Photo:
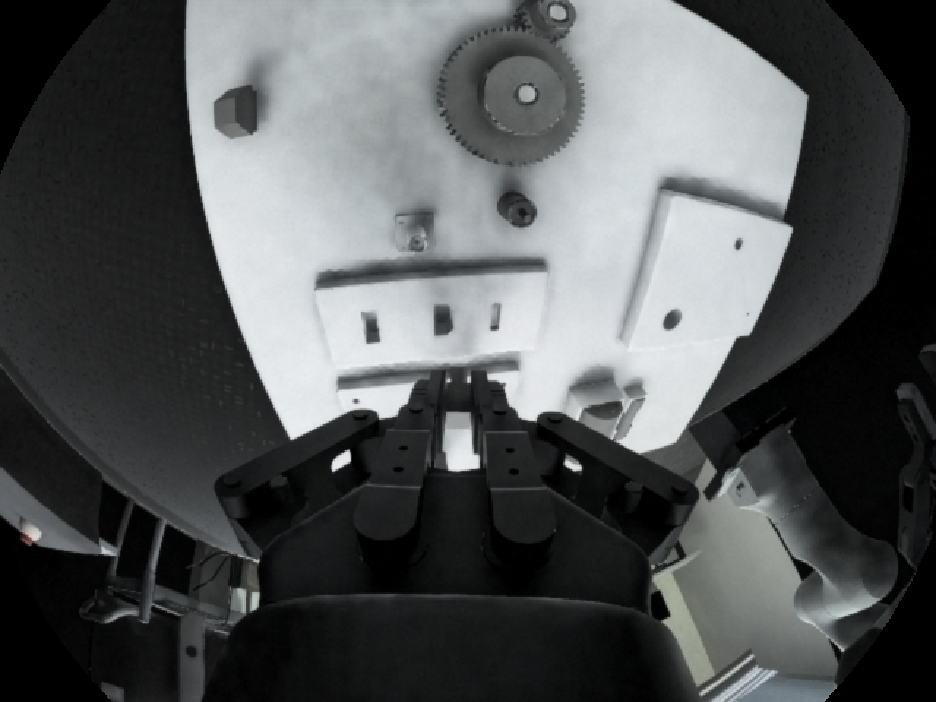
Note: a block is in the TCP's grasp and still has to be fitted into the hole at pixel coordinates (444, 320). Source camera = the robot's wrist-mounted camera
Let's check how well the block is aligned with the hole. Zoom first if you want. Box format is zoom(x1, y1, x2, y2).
zoom(370, 290, 540, 460)
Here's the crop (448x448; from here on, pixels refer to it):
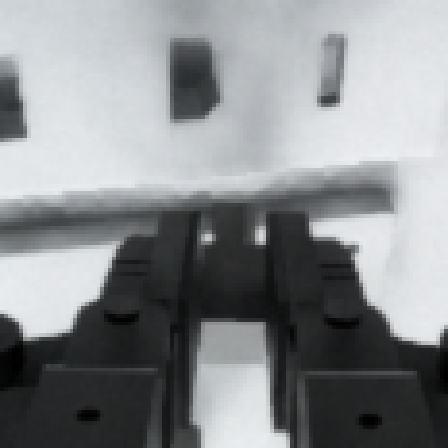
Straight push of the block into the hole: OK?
Not yet. Tilt the block's back end 14° right and 15° towards the camera, pivoting on its leading end. Shift the block 26 mm towards the camera. Then guide it straight in.
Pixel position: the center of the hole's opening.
(196, 79)
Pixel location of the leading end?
(235, 224)
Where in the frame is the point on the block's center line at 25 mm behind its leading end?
(232, 340)
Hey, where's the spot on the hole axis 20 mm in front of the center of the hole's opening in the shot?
(212, 141)
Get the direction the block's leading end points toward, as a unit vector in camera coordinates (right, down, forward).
[0.01, -0.83, 0.57]
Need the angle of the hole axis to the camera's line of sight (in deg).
34°
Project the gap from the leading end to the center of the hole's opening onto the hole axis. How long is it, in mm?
15 mm
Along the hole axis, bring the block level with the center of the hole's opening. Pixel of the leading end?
(223, 178)
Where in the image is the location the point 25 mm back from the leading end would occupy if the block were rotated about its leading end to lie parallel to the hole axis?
(260, 316)
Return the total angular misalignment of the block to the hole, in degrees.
21°
